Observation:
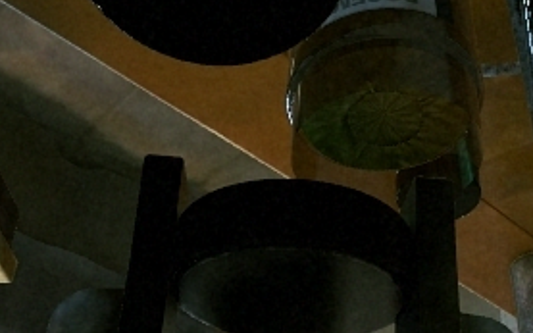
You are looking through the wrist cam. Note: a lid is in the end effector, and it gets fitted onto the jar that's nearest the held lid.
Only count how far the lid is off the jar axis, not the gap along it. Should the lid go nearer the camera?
No
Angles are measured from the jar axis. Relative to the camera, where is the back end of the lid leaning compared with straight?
Away from the camera
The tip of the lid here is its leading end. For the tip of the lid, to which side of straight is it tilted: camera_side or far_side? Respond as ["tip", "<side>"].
["tip", "camera_side"]
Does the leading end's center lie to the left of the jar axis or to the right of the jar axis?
Left
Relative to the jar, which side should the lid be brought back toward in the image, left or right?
Right
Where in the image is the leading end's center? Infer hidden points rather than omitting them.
(294, 241)
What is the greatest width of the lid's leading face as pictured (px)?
236 px
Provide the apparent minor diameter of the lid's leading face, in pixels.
112 px
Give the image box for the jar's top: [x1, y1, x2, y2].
[298, 46, 471, 170]
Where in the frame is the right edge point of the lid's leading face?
(411, 243)
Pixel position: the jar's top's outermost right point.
(471, 114)
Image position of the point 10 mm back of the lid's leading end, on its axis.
(291, 289)
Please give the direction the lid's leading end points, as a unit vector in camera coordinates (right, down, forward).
[0.04, -0.89, 0.46]
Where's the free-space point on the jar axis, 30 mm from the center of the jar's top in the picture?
(388, 226)
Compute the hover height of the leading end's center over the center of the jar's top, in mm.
34.6 mm
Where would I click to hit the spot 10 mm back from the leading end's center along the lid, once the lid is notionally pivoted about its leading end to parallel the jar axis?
(292, 286)
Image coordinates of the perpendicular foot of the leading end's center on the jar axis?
(388, 245)
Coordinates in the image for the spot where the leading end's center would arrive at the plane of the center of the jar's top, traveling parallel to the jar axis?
(300, 111)
